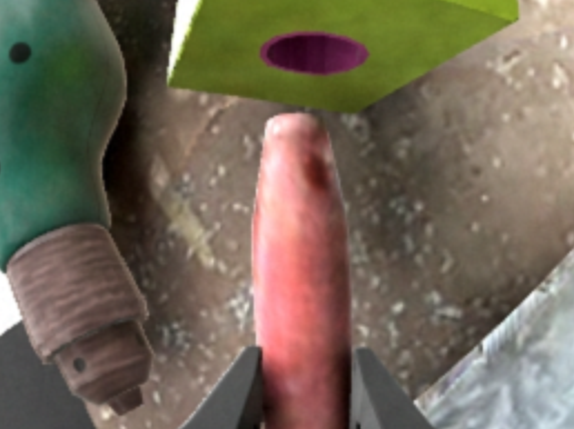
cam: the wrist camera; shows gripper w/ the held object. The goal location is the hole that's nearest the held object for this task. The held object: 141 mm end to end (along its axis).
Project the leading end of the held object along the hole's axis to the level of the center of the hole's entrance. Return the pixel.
(298, 54)

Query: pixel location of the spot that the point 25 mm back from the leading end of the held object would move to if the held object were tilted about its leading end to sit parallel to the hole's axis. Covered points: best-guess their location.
(288, 239)

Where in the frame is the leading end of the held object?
(295, 122)

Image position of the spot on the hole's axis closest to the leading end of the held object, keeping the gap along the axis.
(309, 122)

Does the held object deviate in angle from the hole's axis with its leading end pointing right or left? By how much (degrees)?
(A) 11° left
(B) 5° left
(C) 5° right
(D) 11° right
B

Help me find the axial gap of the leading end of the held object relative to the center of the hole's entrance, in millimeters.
15

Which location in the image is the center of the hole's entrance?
(313, 55)
